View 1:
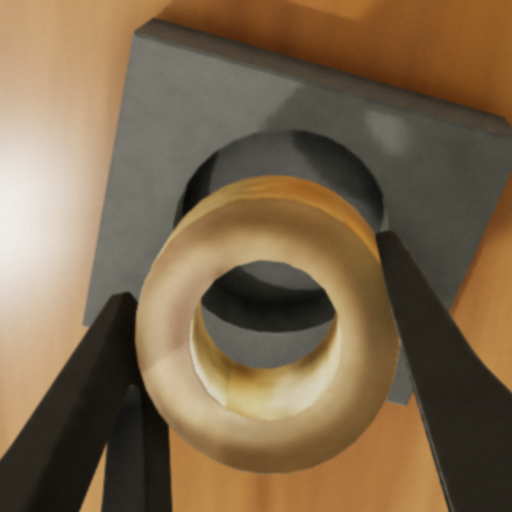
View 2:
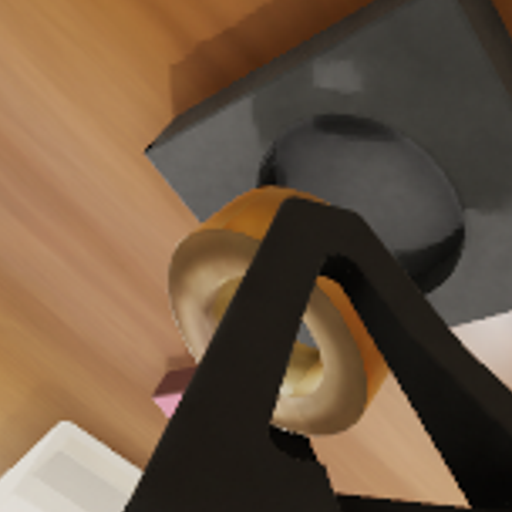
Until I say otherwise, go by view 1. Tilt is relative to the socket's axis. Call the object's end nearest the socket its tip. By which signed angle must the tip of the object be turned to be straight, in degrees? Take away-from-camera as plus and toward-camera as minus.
-11°
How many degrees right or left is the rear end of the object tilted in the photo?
4° left.
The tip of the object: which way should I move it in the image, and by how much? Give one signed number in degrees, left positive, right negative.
4°
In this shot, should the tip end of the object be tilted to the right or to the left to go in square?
It should be tilted to the left.
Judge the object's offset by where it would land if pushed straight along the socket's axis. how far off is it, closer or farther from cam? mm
closer, 3 mm
